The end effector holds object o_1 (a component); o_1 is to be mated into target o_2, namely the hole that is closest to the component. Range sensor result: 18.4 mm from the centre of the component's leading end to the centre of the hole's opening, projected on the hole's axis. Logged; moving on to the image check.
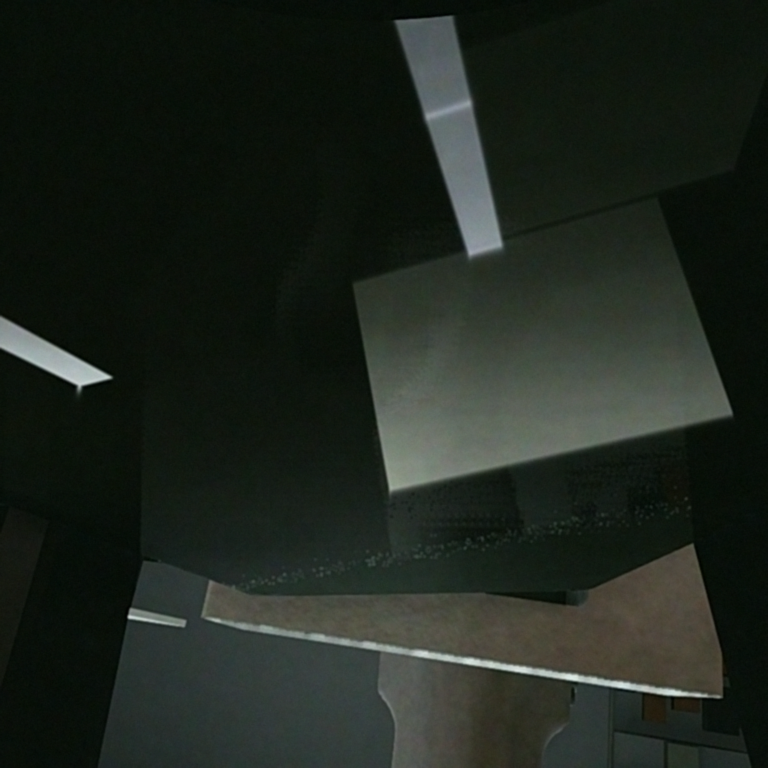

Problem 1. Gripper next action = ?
Roll the component 9° clockwise, as seen from its tail end. Move the component 2 mm to the right and 5 mm toward the top of the picture. Then guide it straight in.
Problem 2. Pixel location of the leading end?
(420, 576)
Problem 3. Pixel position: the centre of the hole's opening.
(430, 566)
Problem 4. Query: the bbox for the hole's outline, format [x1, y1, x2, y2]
[277, 527, 589, 608]
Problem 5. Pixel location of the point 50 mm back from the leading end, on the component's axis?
(414, 543)
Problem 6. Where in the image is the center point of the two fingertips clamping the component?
(408, 464)
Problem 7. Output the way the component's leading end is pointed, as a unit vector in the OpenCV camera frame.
[0.07, 0.36, 0.93]
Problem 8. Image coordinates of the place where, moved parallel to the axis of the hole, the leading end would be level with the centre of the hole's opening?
(421, 587)
